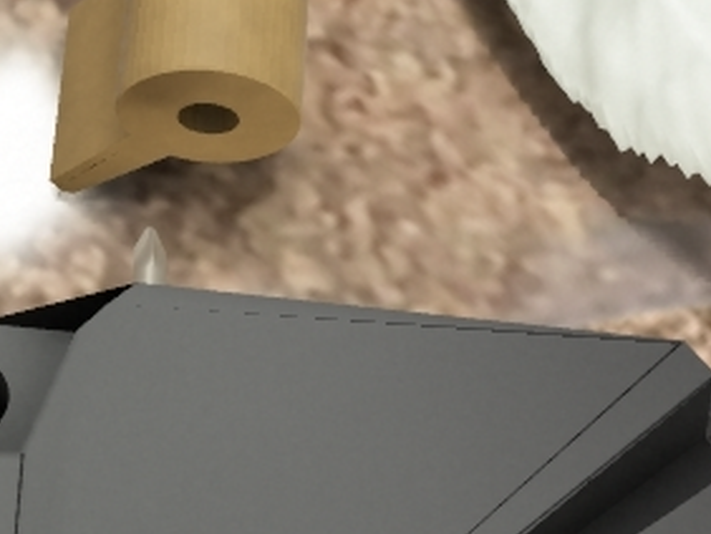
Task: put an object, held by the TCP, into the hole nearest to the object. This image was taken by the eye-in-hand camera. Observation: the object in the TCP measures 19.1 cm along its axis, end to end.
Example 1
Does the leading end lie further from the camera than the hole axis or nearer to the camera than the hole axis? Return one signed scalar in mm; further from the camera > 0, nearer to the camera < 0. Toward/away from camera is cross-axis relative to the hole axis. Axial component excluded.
-5.7
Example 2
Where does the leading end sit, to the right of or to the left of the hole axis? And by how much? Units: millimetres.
Left, 7.7 mm
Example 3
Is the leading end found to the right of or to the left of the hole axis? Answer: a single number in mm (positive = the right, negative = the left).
-7.7
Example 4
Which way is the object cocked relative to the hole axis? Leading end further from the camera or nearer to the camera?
Further
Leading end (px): (150, 228)
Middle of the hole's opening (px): (208, 118)
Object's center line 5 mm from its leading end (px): (150, 252)
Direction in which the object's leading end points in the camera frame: [-0.03, -0.79, 0.61]
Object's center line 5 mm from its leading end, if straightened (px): (148, 257)
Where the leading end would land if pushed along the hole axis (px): (163, 97)
